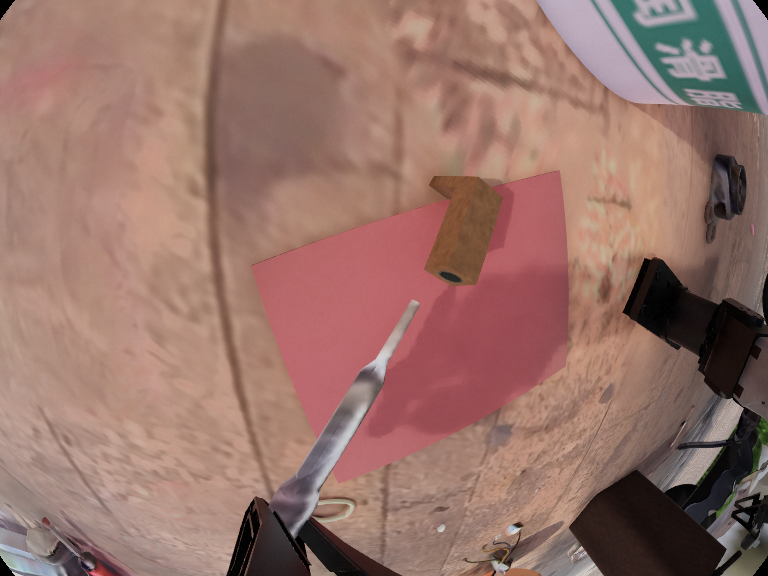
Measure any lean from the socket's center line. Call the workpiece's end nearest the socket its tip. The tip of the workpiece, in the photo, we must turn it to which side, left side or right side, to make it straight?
left

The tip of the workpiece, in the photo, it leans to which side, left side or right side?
right

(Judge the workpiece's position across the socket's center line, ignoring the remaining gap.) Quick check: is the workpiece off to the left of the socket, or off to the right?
It's off to the left.
